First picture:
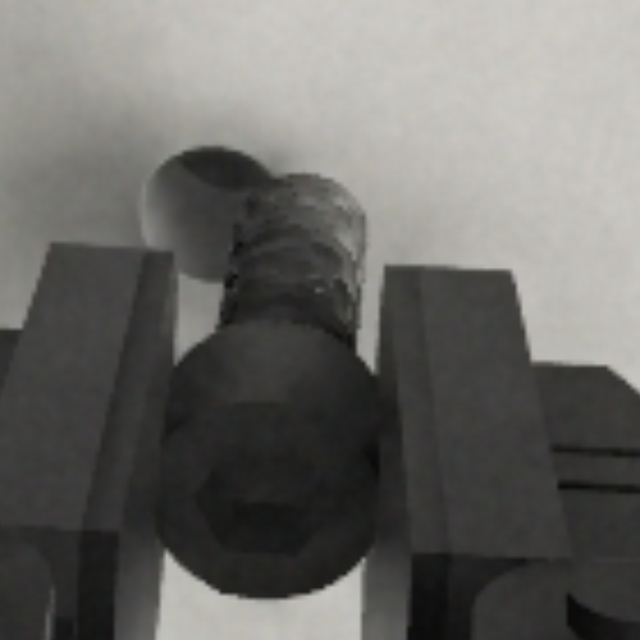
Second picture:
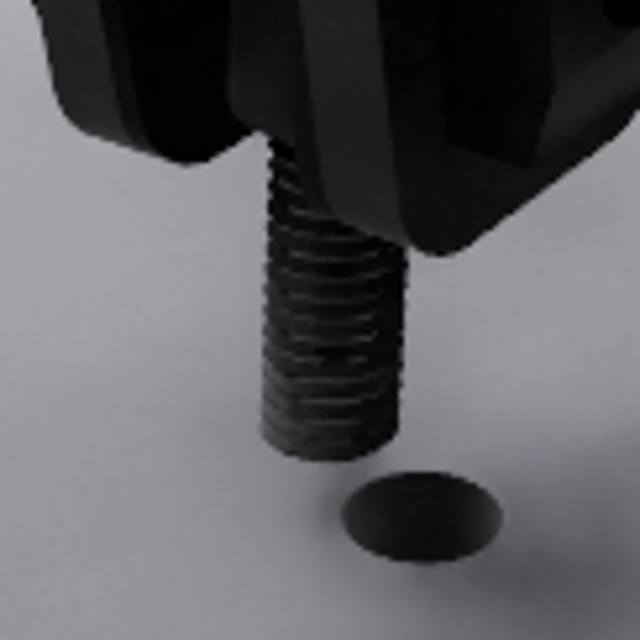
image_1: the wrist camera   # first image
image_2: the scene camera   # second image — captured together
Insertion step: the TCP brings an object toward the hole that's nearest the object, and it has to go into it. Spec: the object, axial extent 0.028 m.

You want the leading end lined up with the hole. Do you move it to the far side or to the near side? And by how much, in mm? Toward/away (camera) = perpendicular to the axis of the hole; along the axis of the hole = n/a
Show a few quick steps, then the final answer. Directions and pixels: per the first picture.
The first picture: leading end at (301, 229), hole at (213, 216)
The second picture: leading end at (329, 431), hole at (423, 515)
Let g be the gap along the axis, d the offset away from the first picture's camera, and s the offset to the right in the first picture
s ≈ 5.4 mm
In the first picture it looks -0.5 mm out along the axis: 0.43 g + 0.9 d - 0.03 s = -0.5
In the second picture it looks 4.7 mm out along the axis: 0.82 g + 0.39 d + 0.42 s = 4.7
Solving: g = 4.1 mm, d = -2.3 mm
Answer: Far side, 2.3 mm

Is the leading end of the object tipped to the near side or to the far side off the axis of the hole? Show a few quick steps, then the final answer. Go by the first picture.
If it were straight, the object would be seen about 26° from end-on
It's seen about 30° from end-on
Its back end leans 30 - 26 = 4° to the far side, so its leading end points to the near side
Answer: Near side

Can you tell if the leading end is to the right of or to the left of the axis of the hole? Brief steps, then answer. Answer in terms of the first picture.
Leading end at (301, 229), hole at (213, 216)
Gap along the axis ≈ 4.0 mm
Pushed straight in, it lands at (306, 201)
Its miss has a component of 88.4 px right
Scale that way ≈ 16.26 px/mm
Offset = 88.4 / 16.26 = 5.4 mm
Answer: Right

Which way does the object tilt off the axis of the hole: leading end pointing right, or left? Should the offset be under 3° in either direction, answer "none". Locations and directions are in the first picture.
none
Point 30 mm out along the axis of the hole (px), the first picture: (152, 462)
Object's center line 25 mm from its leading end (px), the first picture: (267, 471)
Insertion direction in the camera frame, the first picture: [0.10, -0.28, 0.95]
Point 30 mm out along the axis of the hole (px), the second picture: (427, 34)
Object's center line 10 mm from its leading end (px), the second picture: (336, 273)
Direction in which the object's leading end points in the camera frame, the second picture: [-0.04, 0.90, 0.44]
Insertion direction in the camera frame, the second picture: [0.01, 0.87, 0.50]
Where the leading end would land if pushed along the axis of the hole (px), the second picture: (329, 489)
